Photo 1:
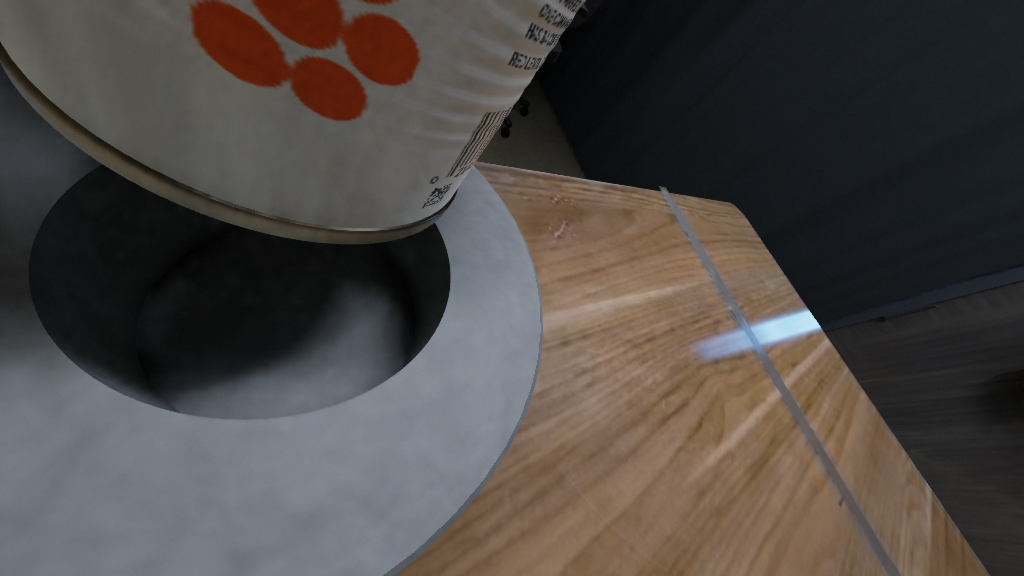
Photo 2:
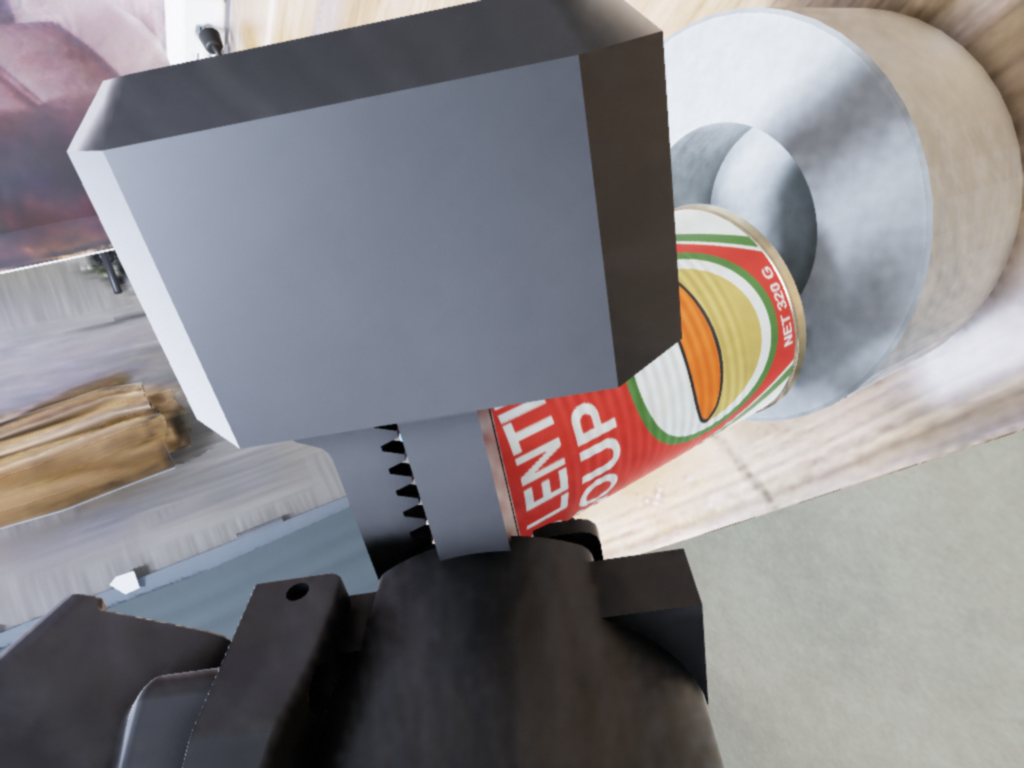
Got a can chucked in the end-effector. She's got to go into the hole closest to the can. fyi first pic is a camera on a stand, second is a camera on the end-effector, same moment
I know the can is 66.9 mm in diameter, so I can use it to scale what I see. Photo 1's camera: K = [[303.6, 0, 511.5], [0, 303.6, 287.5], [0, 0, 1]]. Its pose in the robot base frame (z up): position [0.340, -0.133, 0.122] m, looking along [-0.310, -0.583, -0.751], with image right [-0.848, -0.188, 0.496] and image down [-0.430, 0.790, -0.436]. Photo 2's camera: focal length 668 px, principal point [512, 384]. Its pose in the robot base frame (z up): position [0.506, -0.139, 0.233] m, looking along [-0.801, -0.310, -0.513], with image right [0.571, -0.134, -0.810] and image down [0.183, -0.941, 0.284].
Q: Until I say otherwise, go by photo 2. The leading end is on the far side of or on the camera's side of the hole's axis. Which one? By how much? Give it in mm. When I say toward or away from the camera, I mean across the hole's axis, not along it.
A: Camera's side, 4 mm
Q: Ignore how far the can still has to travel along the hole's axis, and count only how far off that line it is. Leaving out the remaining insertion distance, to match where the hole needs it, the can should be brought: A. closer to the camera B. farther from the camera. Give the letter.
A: B
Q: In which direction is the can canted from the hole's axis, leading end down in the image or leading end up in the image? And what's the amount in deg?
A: Up, 5°
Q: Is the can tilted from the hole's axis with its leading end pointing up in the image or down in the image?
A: Up
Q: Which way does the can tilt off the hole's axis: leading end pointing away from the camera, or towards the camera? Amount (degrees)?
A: Towards, 7°
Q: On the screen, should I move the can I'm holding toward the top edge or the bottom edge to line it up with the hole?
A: top
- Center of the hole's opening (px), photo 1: [300, 250]
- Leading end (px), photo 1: [306, 110]
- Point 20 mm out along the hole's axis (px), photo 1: [297, 187]
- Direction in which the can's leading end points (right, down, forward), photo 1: [-0.59, 0.49, 0.64]
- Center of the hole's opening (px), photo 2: [719, 233]
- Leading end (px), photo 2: [712, 311]
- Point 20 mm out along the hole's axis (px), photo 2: [677, 244]
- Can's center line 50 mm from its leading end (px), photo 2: [584, 371]
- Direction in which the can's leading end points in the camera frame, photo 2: [0.84, -0.38, 0.40]
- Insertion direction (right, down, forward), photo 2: [0.81, -0.28, 0.51]
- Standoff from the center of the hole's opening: 17 mm
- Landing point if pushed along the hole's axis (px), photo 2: [747, 299]
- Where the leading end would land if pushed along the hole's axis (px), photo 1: [307, 170]
